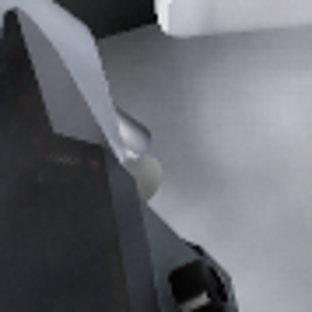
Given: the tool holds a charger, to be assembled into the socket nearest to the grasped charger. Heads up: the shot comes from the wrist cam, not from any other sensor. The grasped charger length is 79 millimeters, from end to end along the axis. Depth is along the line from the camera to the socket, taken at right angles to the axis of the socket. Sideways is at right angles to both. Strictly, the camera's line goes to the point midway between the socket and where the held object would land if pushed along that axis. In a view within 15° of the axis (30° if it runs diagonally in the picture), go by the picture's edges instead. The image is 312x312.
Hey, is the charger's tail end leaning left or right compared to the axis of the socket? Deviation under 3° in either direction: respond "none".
left
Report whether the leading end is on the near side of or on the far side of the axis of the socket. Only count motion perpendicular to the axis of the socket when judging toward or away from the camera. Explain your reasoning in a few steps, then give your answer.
Leading end at [136, 142], socket at [123, 185]
Gap along the axis ≈ 2.3 mm
Pushed straight in, it lands at [144, 155]
Its miss has a component of 14.1 px to the far side
Scale that way ≈ 5.26 px/mm
Offset = 14.1 / 5.26 = 2.7 mm
Answer: far side
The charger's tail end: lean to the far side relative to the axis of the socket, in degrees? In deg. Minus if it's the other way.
-21
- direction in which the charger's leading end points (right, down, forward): [0.43, 0.42, 0.80]
